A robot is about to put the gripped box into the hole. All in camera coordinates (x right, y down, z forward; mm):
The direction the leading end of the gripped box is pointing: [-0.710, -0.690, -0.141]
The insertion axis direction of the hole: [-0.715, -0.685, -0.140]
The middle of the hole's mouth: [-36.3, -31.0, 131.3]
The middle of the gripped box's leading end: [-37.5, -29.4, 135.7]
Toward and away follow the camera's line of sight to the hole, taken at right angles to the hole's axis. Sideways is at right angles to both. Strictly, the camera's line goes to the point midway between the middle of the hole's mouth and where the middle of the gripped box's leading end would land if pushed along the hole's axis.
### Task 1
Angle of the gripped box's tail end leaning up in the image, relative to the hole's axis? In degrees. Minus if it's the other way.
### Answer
-0.4

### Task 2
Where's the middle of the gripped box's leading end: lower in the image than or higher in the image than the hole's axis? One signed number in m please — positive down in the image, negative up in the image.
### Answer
0.002

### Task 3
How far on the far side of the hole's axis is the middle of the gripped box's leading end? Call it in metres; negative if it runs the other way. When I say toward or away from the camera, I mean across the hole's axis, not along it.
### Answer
0.004
